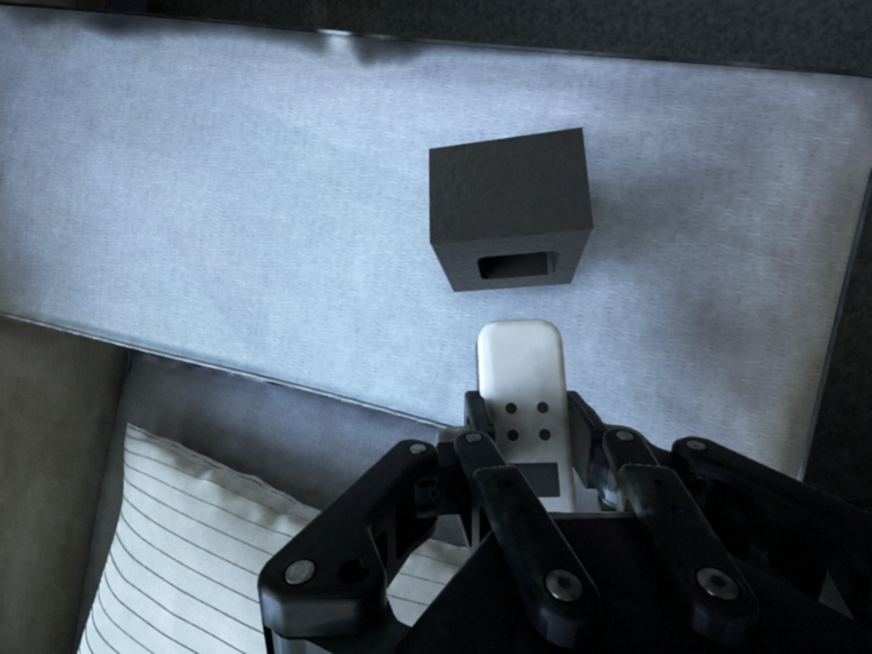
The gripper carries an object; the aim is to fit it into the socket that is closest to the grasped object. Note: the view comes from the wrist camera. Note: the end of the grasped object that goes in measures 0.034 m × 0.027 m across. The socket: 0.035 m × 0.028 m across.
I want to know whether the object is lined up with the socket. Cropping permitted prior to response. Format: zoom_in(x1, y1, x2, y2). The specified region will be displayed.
zoom_in(320, 220, 680, 580)
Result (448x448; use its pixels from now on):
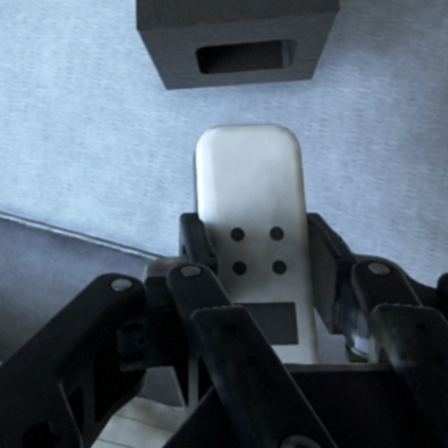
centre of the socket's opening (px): (245, 58)
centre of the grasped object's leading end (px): (241, 130)
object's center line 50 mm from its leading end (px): (251, 279)
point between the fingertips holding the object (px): (247, 238)
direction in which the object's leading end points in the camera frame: [-0.02, -0.98, 0.22]
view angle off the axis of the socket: 68°
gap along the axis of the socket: 27.5 mm
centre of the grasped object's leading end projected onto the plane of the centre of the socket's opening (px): (237, 57)
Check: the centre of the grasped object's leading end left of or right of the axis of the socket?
left
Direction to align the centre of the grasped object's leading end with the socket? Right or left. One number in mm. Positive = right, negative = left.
+2.8
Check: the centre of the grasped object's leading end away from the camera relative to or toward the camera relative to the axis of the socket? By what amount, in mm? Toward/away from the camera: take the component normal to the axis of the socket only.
toward, 1.6 mm
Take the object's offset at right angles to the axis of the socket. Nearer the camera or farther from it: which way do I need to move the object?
Farther from it.
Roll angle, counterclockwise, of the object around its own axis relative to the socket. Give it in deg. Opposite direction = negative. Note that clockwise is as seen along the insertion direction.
-10
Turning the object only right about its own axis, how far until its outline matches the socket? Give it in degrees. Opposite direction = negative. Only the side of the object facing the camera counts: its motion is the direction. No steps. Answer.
-10
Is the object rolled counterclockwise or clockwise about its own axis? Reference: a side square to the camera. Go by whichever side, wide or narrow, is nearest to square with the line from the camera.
clockwise
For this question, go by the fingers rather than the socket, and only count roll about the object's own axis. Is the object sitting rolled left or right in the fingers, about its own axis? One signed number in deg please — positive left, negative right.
0
